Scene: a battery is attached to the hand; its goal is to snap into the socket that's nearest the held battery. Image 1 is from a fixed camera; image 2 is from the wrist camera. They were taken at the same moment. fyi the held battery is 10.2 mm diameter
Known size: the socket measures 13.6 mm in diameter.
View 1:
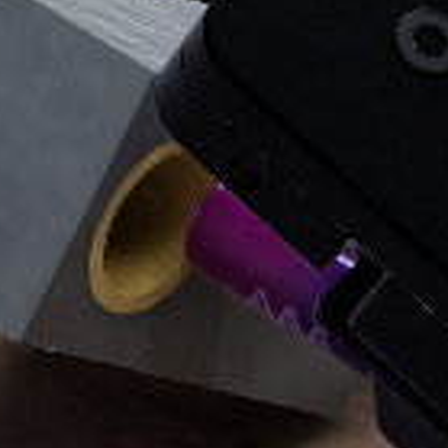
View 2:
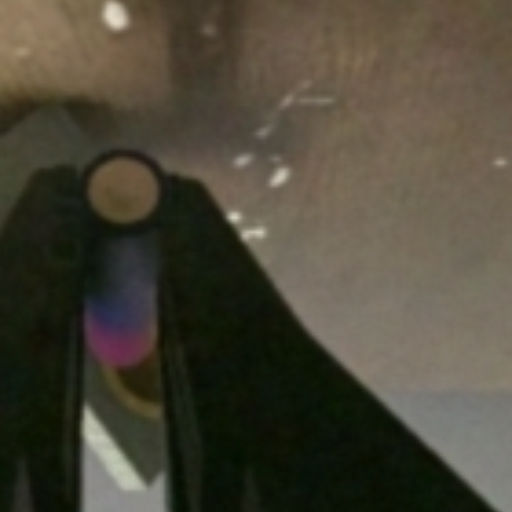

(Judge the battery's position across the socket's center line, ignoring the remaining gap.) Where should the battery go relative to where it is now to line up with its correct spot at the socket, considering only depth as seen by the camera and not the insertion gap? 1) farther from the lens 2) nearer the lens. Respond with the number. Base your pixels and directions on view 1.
2
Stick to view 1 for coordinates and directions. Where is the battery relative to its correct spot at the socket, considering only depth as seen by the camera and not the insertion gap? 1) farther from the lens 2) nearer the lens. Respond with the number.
1
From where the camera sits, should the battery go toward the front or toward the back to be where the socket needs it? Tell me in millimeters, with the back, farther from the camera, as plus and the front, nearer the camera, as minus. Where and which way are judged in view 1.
-5.0 mm
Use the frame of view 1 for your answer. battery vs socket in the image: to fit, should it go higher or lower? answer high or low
low
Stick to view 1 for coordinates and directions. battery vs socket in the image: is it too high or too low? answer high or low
high
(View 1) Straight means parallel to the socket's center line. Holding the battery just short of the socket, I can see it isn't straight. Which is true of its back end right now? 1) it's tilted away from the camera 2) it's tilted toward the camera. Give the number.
1
